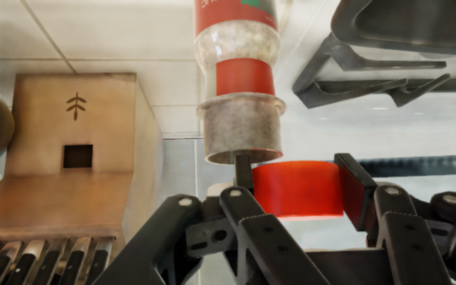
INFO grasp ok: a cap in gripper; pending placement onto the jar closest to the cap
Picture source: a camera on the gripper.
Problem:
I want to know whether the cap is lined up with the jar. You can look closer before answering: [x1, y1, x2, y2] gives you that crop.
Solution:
[140, 5, 420, 285]
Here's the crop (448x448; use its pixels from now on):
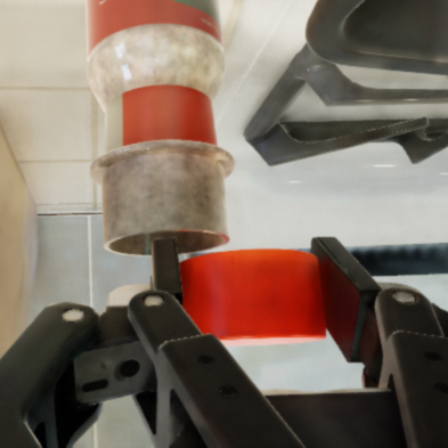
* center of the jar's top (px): (166, 244)
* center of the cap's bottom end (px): (244, 263)
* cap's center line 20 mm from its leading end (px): (250, 330)
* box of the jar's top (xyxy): [103, 229, 230, 256]
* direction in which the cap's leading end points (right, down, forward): [-0.03, -0.96, 0.27]
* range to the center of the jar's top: 16.1 cm
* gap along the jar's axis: 6 mm
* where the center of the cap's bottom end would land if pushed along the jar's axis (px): (242, 244)

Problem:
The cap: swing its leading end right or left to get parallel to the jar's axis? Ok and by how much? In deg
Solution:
left, 1°

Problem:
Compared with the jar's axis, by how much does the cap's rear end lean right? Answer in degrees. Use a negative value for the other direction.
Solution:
-1

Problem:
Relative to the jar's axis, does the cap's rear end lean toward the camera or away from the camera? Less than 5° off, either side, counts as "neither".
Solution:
neither

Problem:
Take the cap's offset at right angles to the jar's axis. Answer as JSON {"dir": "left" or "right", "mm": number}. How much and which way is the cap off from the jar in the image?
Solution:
{"dir": "right", "mm": 23}

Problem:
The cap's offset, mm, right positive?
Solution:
23 mm

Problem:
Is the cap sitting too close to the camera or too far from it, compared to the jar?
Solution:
Too far

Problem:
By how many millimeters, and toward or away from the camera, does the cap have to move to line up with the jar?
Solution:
8 mm toward the camera.
